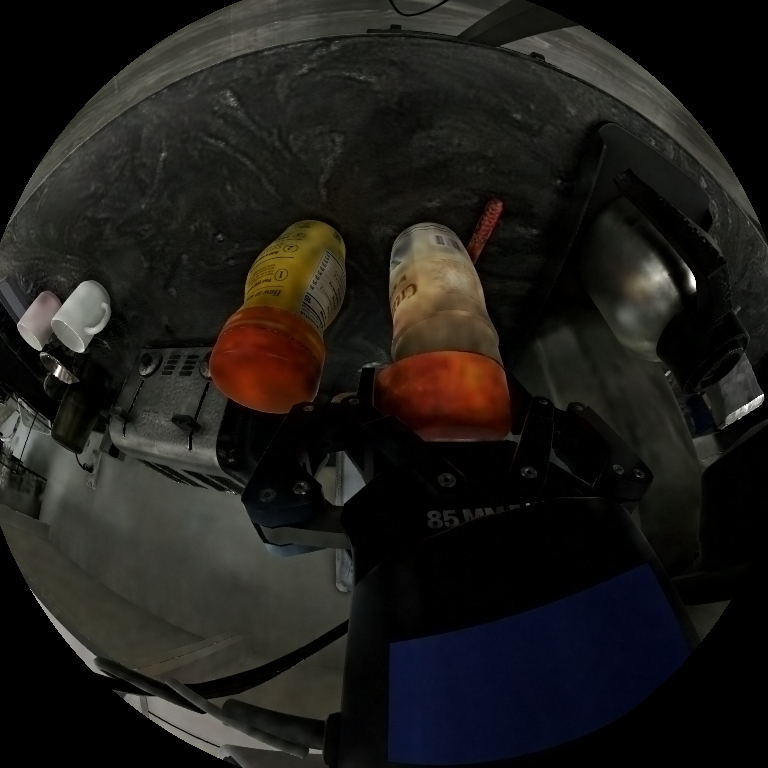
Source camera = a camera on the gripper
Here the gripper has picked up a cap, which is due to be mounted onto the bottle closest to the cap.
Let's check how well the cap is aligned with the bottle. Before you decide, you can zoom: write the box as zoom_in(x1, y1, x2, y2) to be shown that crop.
zoom_in(330, 240, 620, 530)
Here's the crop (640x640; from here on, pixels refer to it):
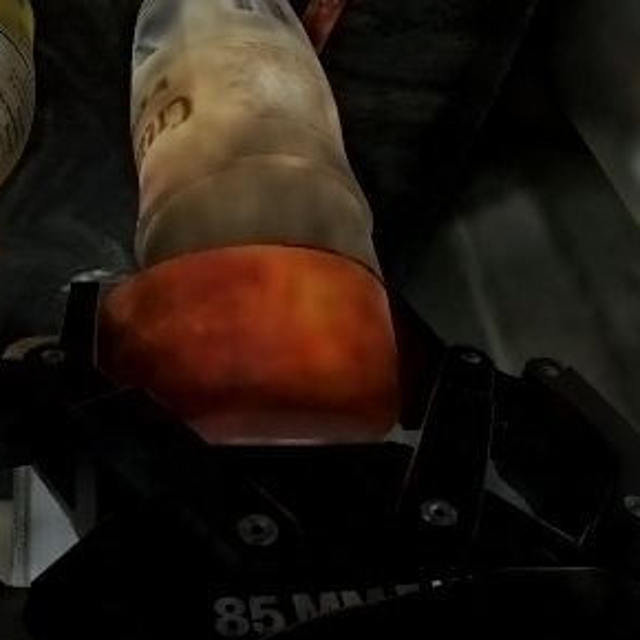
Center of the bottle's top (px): x=267, y=325
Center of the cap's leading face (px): x=241, y=324
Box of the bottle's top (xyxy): [144, 245, 386, 383]
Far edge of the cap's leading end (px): x=251, y=377
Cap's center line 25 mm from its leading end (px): x=248, y=418
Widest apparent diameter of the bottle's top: 245 px
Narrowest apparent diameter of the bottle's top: 135 px
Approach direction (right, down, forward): [0.02, -0.83, 0.56]
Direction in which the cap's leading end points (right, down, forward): [0.02, -0.89, 0.45]
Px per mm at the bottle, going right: 3.5
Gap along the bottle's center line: 7.5 mm
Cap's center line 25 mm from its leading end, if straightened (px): x=251, y=413
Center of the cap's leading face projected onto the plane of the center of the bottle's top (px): x=239, y=301
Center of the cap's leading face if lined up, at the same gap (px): x=270, y=348
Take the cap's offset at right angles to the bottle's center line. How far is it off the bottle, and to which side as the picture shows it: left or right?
6.8 mm to the left
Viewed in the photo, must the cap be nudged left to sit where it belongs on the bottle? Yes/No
No
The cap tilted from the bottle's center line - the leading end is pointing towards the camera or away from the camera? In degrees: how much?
Towards, 7°
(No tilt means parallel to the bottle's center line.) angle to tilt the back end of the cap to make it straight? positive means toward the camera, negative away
+7°
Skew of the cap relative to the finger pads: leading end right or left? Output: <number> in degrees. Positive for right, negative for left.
0
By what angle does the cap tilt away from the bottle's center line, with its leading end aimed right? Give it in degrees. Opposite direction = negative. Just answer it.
2
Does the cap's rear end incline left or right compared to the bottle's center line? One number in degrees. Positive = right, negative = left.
-2
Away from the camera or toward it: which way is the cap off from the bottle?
toward
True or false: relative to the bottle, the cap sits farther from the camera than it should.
False
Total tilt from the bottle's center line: 8°
